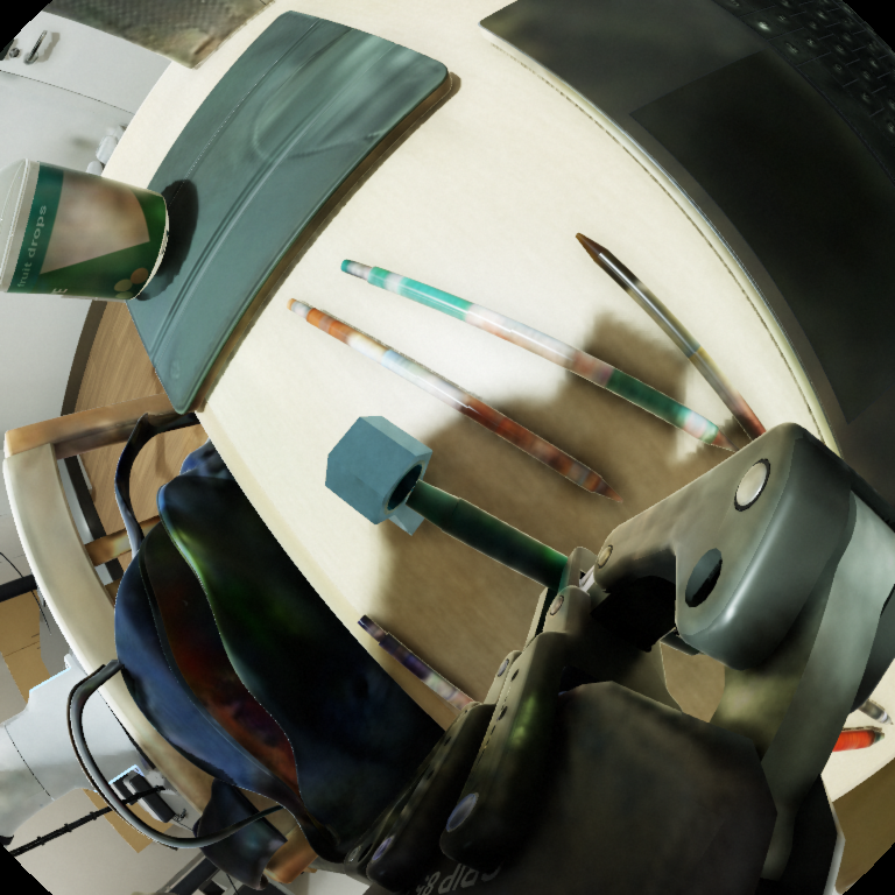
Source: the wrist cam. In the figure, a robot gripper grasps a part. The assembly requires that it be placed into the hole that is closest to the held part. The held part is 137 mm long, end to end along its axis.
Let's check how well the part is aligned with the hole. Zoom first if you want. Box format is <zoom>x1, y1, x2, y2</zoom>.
<zoom>350, 380, 540, 570</zoom>
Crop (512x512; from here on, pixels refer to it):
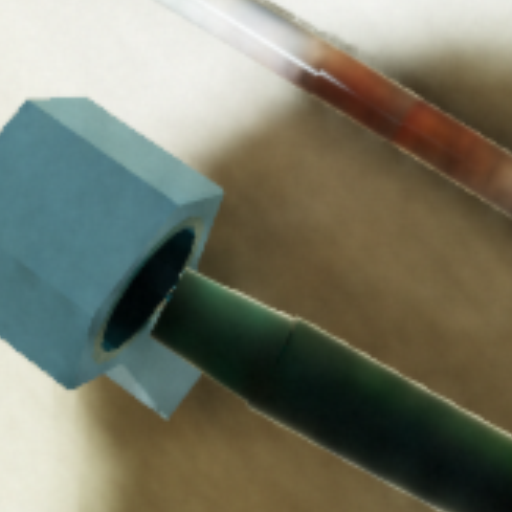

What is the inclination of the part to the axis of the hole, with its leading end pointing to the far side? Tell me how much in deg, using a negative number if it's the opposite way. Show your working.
If it were straight, the part would be seen about 77° from end-on
It's seen about 90° from end-on
Its tail end leans 90 - 77 = 13° to the far side, so its leading end points to the near side
=> -13

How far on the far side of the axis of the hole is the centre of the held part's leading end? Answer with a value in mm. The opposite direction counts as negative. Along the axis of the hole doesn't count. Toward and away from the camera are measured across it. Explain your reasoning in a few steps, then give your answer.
Leading end at (166, 301), hole at (149, 290)
Gap along the axis ≈ 1.8 mm
Pushed straight in, it lands at (153, 292)
Its miss has a component of 4.4 px to the far side
Scale that way ≈ 2.13 px/mm
Offset = 4.4 / 2.13 = 2.1 mm
=> +2.1

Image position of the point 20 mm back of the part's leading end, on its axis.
(318, 387)

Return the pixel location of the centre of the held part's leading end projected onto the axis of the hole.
(162, 299)

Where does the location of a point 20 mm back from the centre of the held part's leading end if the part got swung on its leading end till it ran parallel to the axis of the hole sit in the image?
(311, 403)
